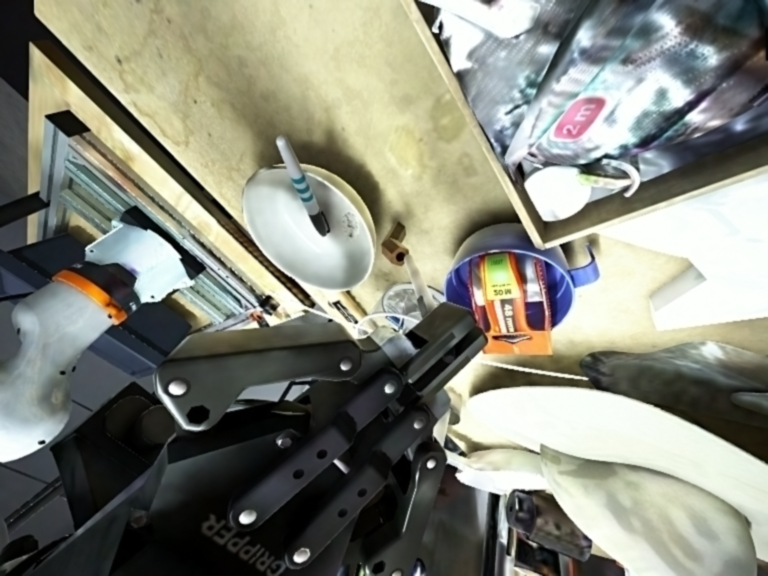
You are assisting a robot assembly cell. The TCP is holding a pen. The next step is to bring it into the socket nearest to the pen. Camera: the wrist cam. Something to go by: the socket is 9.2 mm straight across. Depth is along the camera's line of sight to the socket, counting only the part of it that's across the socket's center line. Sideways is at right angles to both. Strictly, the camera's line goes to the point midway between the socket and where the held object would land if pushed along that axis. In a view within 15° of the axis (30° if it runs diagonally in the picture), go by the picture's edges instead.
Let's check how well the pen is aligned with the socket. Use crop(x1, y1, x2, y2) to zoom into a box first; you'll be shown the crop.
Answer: crop(360, 210, 460, 310)
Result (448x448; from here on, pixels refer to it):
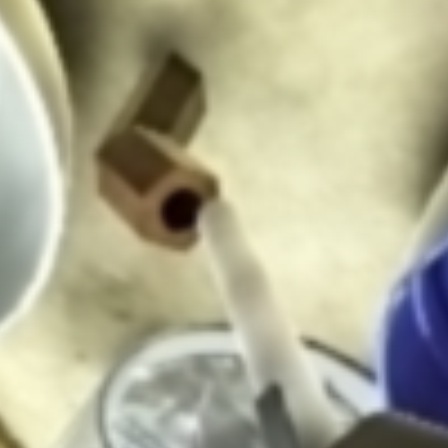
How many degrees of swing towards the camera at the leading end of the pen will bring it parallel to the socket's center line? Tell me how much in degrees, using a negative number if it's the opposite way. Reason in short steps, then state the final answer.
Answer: Leading end at (218, 219)
50 mm back along its center line: (254, 307)
If it were straight, that would be at (349, 334)
The difference has a component of 76.4 px towards the camera
At about 4.93 px/mm, that's 76.4 / 4.93 = 15.5 mm
Its rear end leans asin(15.5 / 50) = 18° that way, so its leading end points away from the camera
=> 18
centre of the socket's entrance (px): (181, 210)
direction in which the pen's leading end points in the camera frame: [-0.03, -0.37, 0.93]
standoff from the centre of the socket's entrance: 13.7 mm
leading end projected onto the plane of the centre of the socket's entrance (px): (190, 194)
